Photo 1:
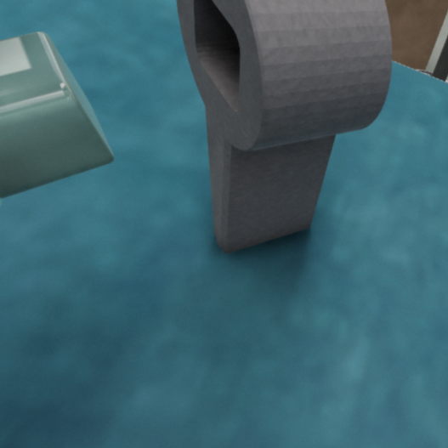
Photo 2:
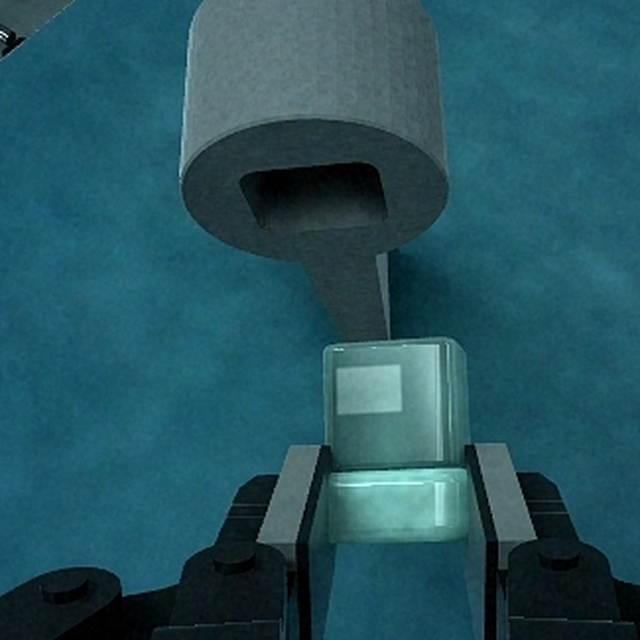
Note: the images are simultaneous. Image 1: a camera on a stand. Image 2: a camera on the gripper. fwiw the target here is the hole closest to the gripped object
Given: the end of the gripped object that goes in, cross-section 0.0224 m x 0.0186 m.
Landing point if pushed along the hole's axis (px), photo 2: (389, 189)
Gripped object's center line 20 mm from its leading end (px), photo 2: (400, 466)
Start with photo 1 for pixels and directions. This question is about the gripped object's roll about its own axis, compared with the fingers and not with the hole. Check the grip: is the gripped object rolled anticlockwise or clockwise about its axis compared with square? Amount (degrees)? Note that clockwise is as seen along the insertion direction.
11° anticlockwise
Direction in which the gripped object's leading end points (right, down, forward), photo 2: [-0.04, -0.98, 0.19]
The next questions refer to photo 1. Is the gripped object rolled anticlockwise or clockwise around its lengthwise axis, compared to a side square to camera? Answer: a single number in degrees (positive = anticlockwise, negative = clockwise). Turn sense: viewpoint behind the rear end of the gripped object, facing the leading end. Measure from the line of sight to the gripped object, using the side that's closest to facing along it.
-33
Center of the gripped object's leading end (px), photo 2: (396, 348)
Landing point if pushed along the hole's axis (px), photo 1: (241, 80)
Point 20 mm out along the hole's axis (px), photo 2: (316, 295)
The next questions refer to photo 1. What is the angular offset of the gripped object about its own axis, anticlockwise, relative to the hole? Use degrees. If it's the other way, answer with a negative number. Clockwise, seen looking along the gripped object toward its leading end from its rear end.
+5
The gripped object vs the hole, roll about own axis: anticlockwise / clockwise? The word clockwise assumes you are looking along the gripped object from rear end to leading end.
Anticlockwise
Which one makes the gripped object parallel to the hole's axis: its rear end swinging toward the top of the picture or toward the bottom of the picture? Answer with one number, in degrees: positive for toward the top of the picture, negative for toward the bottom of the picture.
+10
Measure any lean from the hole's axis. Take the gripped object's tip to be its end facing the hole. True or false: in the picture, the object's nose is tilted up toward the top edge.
True
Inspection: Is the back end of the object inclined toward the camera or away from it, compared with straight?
The back end is inclined 10° away from the camera.
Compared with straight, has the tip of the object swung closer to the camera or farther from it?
closer
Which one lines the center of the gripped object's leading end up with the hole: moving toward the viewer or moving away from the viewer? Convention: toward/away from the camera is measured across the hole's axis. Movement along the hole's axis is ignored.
Away
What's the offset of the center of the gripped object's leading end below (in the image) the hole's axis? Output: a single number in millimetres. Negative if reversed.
+7
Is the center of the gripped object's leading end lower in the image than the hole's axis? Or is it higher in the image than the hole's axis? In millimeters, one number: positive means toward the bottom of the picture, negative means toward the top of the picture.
+7
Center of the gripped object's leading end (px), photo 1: (82, 97)
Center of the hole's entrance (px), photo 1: (216, 48)
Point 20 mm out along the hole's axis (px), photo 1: (124, 54)
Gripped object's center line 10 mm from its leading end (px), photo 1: (24, 113)
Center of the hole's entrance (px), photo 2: (316, 199)
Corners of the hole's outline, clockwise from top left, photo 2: (233, 173), (376, 160), (390, 223), (262, 235)
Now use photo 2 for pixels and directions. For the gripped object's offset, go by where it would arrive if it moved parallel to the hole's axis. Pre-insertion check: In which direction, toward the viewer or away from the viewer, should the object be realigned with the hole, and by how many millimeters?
Away from the viewer, 3 mm
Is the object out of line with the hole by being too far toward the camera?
Yes
